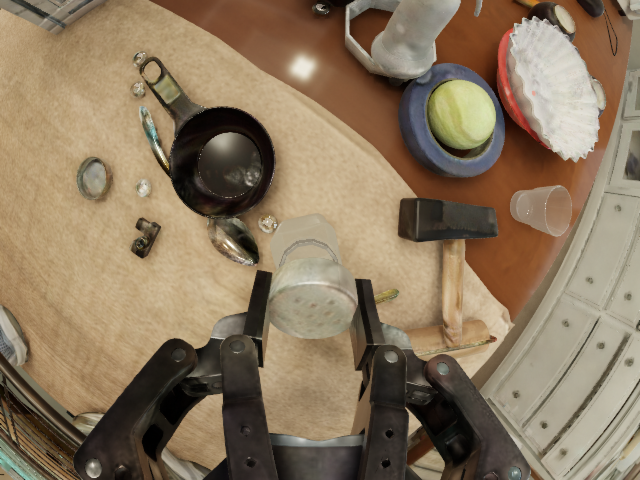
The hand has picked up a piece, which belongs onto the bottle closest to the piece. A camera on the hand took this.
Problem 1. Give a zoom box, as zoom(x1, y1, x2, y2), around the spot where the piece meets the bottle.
zoom(250, 230, 390, 370)
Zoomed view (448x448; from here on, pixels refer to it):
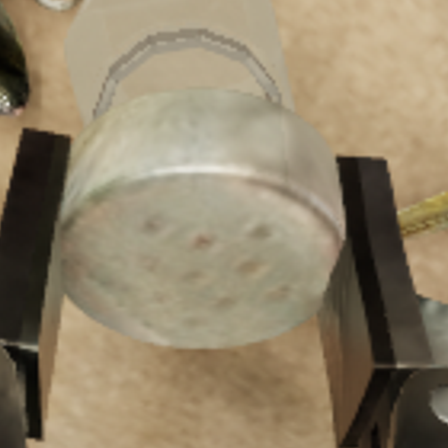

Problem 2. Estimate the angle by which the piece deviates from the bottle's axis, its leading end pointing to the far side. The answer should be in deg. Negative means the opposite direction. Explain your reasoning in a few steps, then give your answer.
Leading end at [198, 188]
10 mm back along its center line: [198, 239]
If it were straight, that would be at [202, 214]
The difference has a component of 27.5 px to the far side
At about 6.64 px/mm, that's 27.5 / 6.64 = 4.1 mm
Its back end leans asin(4.1 / 10) = 24° that way, so its leading end points to the near side
=> -24

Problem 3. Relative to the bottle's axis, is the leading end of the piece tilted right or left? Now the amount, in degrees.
right, 6 degrees

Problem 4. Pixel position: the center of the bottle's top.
[190, 132]

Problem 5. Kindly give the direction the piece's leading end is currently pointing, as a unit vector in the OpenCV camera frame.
[-0.02, -0.59, 0.80]

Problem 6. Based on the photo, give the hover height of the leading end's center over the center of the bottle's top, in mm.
32.2 mm
